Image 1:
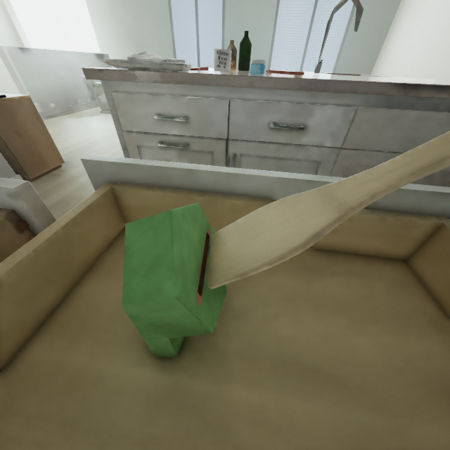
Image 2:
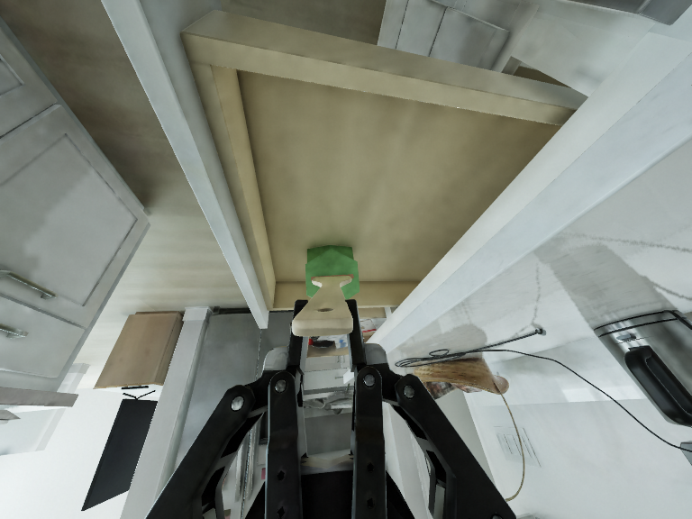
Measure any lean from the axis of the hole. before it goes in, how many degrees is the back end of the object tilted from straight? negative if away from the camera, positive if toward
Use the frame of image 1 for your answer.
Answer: +7°
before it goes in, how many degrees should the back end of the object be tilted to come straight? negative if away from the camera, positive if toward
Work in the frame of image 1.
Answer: -7°
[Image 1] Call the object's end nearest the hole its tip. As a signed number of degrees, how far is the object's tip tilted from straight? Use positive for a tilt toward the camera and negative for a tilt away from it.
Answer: -7°
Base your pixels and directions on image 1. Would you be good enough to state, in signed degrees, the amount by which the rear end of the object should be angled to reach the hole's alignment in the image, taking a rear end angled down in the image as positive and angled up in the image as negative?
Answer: +11°
